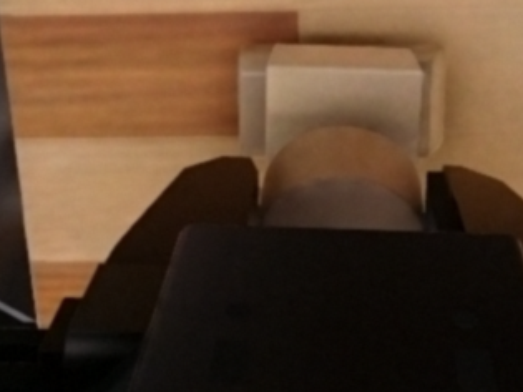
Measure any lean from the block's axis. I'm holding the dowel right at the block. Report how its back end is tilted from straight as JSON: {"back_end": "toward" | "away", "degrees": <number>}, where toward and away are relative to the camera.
{"back_end": "away", "degrees": 12}
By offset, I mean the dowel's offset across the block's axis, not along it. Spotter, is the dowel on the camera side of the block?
No
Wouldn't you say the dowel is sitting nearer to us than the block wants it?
No
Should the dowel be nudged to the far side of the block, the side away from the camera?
No
